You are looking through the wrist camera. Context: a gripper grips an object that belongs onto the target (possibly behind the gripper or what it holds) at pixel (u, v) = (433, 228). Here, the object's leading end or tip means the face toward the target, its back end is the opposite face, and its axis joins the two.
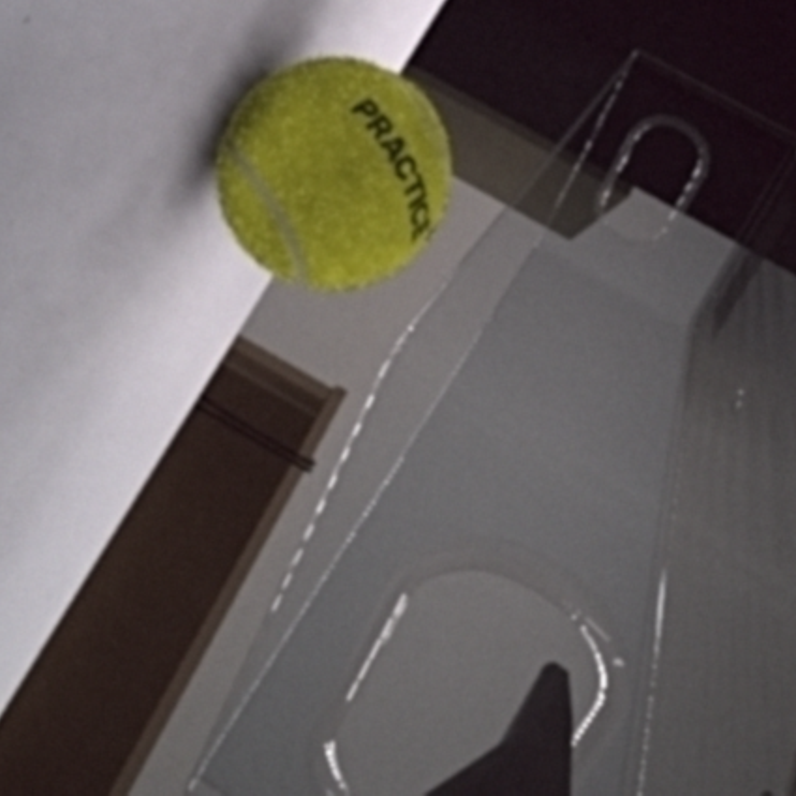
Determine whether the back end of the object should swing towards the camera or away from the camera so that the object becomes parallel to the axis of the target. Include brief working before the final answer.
Leading end at [506, 262]
50 mm back along its center line: [669, 356]
If it were straight, that would be at [664, 351]
The difference has a component of 8.7 px towards the camera
At about 1.14 px/mm, that's 8.7 / 1.14 = 7.6 mm
Its back end leans asin(7.6 / 50) = 9° that way, so its leading end points away from the camera
So: Away

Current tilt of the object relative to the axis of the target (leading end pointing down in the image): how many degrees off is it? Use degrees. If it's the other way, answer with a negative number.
-1

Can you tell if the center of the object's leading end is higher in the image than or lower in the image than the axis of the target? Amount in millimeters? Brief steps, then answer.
Leading end at [506, 262], target at [433, 228]
Gap along the axis ≈ 22.7 mm
Pushed straight on, it lands at [436, 223]
Its miss has a component of 5.5 px up in the image
Scale that way ≈ 3.56 px/mm
Offset = 5.5 / 3.56 = 1.5 mm
So: 1.5 mm higher

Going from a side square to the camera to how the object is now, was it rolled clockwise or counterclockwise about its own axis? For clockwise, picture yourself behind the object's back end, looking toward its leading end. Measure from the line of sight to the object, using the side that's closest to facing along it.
Counterclockwise
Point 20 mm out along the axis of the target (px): [494, 262]
